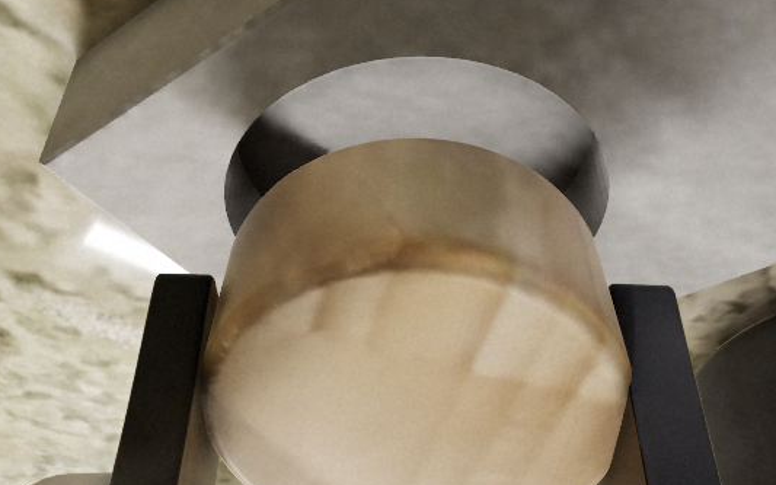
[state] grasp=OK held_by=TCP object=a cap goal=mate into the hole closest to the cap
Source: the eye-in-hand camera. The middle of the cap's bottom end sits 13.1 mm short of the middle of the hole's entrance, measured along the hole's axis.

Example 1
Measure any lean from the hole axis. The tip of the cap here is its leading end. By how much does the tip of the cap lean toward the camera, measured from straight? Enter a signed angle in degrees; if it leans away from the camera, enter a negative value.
-12°
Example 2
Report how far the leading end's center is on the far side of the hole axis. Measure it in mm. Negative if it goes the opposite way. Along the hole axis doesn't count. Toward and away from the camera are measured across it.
2
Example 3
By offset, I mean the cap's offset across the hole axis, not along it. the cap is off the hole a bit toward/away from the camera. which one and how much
away, 2 mm
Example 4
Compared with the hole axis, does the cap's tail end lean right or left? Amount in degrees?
Left, 1°
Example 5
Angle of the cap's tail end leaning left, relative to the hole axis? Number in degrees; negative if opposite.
1
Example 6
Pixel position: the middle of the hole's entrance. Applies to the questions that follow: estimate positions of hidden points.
(412, 210)
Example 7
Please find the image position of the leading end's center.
(410, 294)
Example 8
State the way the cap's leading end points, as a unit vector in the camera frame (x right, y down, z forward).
[0.08, -0.60, 0.80]
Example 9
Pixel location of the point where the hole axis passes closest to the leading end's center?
(414, 282)
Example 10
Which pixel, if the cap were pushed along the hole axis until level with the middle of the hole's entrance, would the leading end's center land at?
(408, 221)
